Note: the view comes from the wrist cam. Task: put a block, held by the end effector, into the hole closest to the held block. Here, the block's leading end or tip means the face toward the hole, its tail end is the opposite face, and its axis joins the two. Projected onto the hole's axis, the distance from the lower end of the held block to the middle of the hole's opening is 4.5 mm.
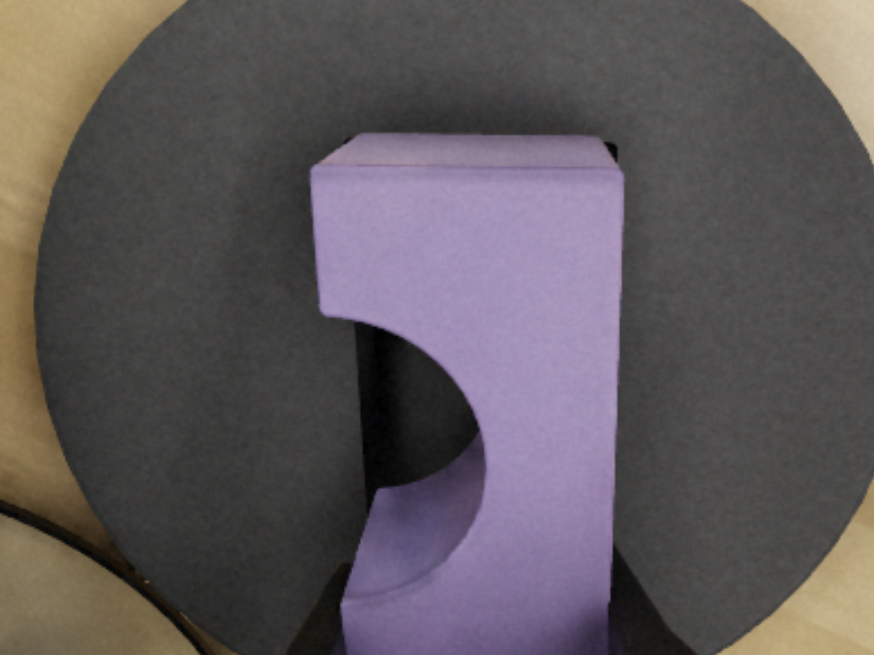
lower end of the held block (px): (483, 376)
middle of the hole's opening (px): (484, 386)
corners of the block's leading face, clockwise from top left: (355, 132), (603, 136), (591, 582), (381, 584)
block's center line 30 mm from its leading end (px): (475, 447)
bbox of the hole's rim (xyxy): [341, 137, 618, 590]
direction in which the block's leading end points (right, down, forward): [-0.05, -0.36, 0.93]
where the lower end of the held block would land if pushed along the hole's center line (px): (484, 366)
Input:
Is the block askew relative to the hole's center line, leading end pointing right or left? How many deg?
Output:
right, 1.0 degrees
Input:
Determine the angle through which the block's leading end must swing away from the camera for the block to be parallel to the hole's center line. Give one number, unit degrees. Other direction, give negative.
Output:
-4.3
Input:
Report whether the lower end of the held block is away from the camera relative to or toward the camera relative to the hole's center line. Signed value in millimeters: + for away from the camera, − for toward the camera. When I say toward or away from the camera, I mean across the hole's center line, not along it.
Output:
-3.6
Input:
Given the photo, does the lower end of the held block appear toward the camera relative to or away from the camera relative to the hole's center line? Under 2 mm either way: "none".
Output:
toward
